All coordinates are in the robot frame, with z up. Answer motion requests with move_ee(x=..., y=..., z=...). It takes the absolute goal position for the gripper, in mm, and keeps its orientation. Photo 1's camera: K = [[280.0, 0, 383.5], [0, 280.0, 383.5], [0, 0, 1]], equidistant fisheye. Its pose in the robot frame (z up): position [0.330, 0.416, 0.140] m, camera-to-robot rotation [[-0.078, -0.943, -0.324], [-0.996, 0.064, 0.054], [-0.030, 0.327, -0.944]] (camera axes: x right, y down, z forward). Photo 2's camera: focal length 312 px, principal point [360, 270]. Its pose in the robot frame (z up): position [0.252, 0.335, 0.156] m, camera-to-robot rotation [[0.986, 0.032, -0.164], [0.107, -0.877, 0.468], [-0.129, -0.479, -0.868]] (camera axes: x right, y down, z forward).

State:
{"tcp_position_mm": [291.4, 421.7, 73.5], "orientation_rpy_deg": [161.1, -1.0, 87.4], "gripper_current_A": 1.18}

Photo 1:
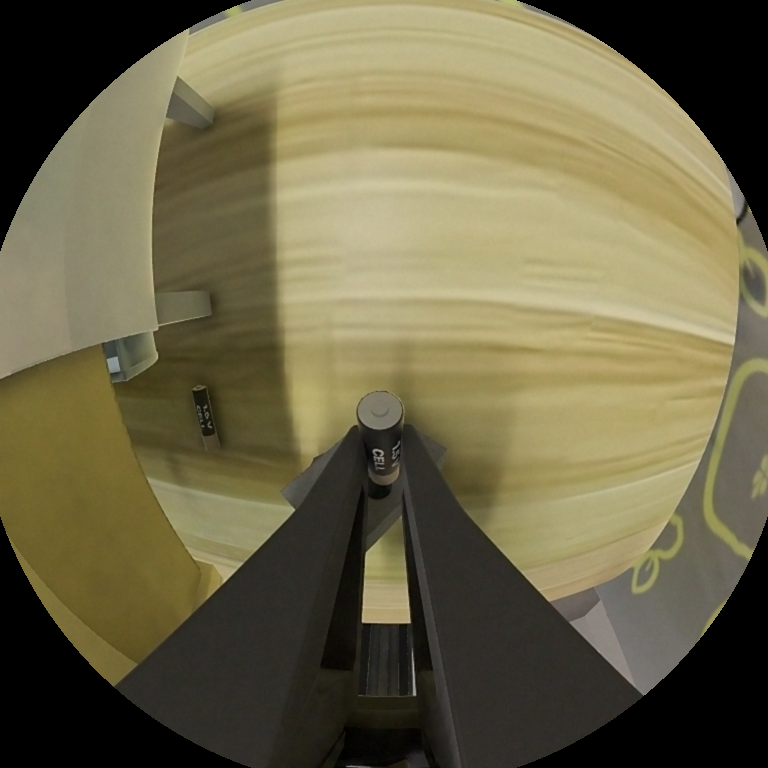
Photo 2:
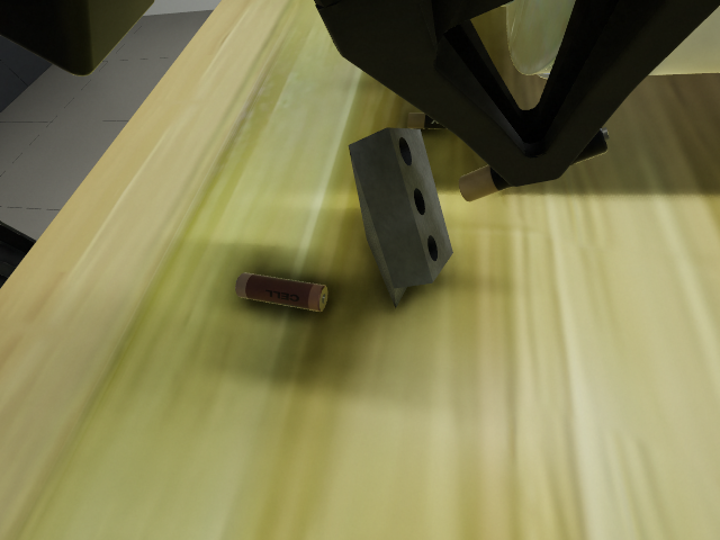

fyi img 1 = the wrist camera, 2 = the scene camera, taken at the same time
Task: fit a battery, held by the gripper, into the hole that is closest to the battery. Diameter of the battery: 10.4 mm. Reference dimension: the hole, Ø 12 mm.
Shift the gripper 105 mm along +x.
move_ee(x=396.4, y=421.7, z=73.5)
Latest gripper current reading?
1.18 A
